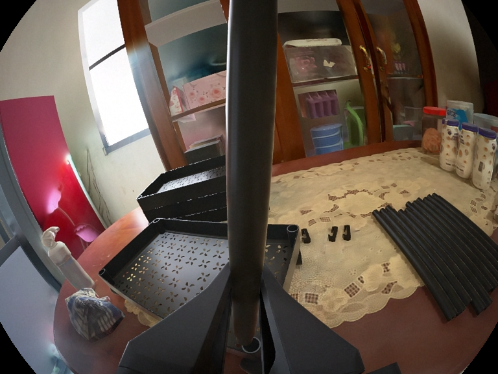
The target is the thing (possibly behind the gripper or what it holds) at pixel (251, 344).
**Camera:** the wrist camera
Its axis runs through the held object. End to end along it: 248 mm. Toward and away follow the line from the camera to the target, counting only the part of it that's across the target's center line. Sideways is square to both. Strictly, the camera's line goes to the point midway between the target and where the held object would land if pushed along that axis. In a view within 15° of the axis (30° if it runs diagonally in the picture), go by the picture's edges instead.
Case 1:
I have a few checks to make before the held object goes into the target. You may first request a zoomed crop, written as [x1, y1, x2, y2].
[180, 274, 280, 374]
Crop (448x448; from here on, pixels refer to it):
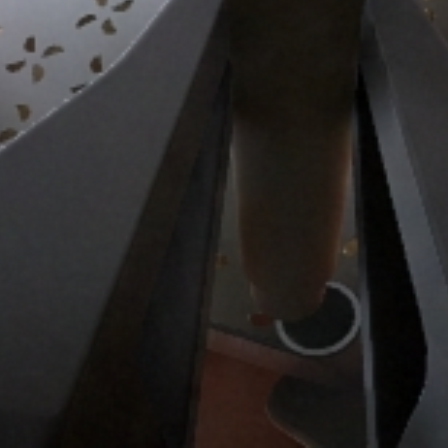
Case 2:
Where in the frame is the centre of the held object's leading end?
(288, 292)
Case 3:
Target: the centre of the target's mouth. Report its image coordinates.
(318, 317)
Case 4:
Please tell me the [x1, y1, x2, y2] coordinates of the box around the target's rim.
[283, 287, 353, 347]
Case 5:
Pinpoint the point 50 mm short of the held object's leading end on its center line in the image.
(291, 170)
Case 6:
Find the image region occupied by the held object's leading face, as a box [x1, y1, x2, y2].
[251, 262, 324, 322]
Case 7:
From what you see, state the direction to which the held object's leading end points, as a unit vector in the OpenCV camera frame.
[-0.03, 0.92, 0.39]
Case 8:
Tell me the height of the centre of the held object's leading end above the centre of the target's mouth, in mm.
11.2 mm
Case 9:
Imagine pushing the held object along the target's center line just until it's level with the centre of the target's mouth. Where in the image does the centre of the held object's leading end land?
(302, 309)
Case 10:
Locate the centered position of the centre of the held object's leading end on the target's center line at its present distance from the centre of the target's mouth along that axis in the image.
(304, 299)
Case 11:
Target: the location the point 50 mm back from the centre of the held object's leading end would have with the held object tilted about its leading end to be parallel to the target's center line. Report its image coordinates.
(200, 178)
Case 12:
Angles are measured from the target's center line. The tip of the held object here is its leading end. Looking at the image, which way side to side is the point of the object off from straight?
Left
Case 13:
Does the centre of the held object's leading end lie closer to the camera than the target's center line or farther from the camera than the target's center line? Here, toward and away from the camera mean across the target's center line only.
Farther
